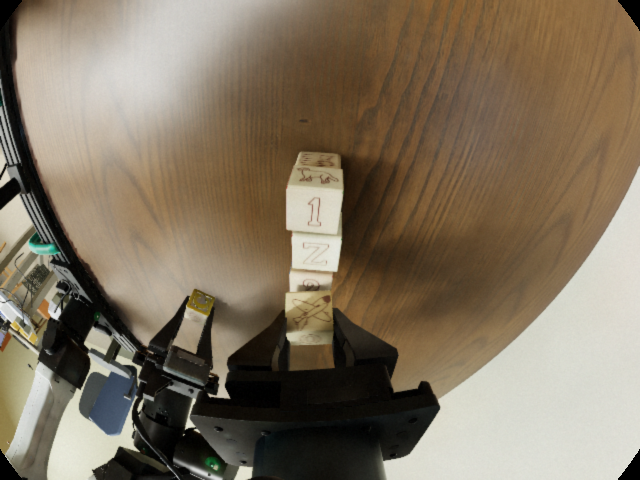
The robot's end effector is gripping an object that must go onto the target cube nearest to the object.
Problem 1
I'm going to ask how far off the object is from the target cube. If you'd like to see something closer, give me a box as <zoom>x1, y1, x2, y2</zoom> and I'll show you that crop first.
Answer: <zoom>260, 250, 370, 360</zoom>
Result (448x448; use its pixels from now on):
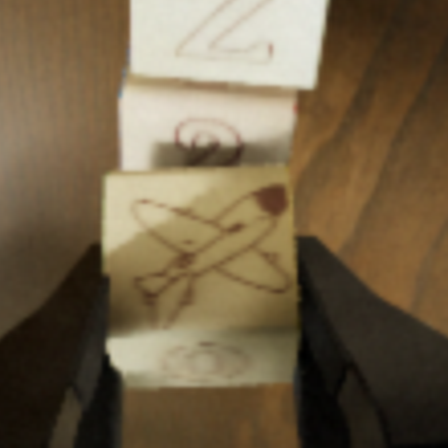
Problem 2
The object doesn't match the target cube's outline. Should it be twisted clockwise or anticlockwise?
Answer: clockwise
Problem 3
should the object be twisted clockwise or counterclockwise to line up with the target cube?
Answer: clockwise
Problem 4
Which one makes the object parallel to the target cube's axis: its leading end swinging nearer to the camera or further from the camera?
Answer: further
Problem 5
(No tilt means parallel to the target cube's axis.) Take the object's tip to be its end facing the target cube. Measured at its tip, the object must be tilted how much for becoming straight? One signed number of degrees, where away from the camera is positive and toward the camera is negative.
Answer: +10°
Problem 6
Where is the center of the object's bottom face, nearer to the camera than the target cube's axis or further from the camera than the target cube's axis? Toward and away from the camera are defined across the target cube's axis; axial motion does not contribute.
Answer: further
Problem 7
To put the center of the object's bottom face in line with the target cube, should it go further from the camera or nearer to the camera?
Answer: nearer
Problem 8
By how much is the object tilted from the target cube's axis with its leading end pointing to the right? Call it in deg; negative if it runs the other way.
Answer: -7
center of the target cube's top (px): (204, 159)
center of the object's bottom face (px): (200, 203)
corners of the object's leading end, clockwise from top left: (105, 165), (288, 159), (283, 235), (123, 240)
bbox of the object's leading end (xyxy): [105, 159, 288, 240]
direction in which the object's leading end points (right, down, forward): [-0.04, -0.77, 0.64]
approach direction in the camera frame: [0.06, -0.65, 0.76]
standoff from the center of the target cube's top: 5 mm
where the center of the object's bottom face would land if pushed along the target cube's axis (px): (202, 180)
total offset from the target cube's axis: 6 mm
